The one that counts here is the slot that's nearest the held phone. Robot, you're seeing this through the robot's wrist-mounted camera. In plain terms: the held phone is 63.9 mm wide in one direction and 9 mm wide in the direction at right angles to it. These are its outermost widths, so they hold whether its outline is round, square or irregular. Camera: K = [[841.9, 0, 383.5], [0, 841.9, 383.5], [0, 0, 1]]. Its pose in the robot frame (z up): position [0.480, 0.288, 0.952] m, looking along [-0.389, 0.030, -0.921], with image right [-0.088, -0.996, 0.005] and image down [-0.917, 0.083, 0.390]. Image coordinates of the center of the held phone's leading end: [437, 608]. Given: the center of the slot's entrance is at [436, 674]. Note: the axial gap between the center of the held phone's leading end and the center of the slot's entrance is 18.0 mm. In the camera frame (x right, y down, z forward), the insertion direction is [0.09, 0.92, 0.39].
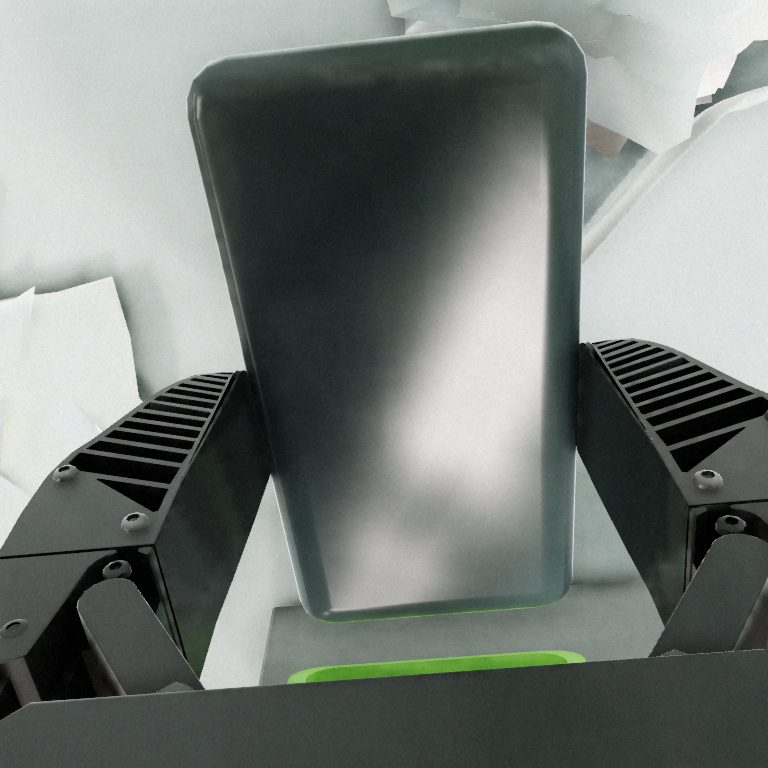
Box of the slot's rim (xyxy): [304, 653, 567, 696]
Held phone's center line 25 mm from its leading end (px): [429, 533]
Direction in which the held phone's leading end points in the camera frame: [0.10, 0.82, 0.56]
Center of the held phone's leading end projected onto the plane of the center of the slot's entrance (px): [441, 667]
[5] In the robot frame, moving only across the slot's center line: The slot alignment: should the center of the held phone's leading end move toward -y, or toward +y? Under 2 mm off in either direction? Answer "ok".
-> ok
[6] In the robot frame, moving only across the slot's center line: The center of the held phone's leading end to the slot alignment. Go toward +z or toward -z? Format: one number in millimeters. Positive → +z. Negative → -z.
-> +2.5
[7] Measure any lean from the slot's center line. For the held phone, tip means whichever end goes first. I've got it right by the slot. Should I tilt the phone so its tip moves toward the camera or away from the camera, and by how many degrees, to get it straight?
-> Tip toward the camera, 11°
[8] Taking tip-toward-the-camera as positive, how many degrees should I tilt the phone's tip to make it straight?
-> 11 degrees
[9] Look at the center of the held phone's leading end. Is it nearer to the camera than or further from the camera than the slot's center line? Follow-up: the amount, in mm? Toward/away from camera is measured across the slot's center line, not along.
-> 2.5 mm further
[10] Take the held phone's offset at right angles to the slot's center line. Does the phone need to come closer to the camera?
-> Yes.
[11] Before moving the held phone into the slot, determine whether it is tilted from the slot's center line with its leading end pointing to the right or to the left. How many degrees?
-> 1° right
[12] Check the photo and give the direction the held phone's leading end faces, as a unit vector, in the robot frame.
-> [-0.98, -0.02, -0.19]
